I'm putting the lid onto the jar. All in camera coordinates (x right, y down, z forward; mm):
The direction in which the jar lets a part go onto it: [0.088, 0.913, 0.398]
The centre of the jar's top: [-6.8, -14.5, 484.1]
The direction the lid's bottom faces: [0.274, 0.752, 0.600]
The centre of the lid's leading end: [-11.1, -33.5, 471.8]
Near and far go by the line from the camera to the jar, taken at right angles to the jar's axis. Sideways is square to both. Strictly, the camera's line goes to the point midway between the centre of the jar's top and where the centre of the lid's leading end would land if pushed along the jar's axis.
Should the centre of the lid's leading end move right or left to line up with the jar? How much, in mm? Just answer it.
2.5 mm right
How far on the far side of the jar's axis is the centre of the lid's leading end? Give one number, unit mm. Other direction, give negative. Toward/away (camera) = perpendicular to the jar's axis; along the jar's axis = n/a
-3.6
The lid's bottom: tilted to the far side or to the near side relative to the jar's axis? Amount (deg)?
14° to the far side
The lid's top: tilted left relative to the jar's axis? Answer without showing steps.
Yes
